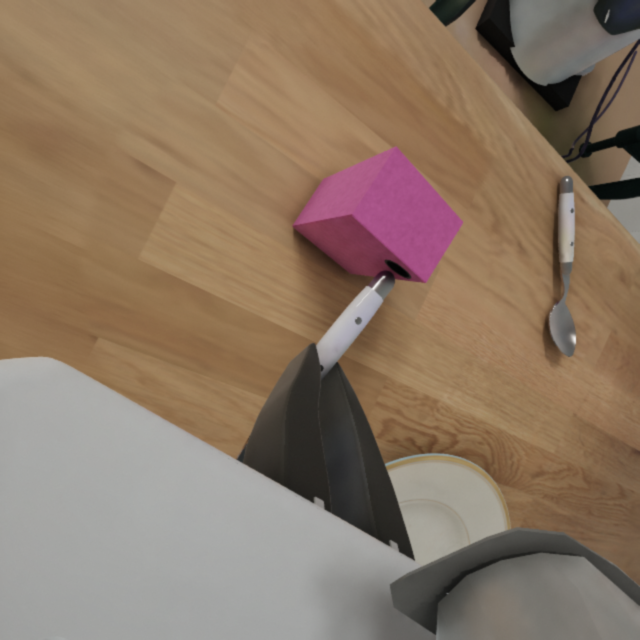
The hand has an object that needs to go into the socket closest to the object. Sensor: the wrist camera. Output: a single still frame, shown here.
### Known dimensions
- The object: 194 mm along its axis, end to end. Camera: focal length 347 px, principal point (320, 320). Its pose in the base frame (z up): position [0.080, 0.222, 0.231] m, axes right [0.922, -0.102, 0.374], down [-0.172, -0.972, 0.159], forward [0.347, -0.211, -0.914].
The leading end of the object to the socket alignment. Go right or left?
Right
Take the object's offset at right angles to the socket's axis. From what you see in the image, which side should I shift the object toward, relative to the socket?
The right
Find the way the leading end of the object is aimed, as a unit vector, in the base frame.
[0.75, 0.66, 0.03]
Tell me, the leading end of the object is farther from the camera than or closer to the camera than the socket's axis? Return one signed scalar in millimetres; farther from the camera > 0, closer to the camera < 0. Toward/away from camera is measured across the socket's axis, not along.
7
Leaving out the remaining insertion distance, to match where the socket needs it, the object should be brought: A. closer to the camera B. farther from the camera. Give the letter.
A
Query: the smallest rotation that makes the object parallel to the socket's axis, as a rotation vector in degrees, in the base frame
[-1, 1, 7]
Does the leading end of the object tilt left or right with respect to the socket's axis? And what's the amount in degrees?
Right, 7 deg
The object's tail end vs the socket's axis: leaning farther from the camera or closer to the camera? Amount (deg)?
Closer, 2 deg
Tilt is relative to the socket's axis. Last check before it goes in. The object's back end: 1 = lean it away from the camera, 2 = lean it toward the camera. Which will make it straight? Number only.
1
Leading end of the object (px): (391, 272)
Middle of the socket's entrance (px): (397, 269)
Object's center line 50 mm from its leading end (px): (335, 342)
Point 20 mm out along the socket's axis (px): (378, 300)
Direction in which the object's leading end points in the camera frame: [0.63, -0.77, 0.10]
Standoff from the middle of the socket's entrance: 1 mm
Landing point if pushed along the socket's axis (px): (392, 270)
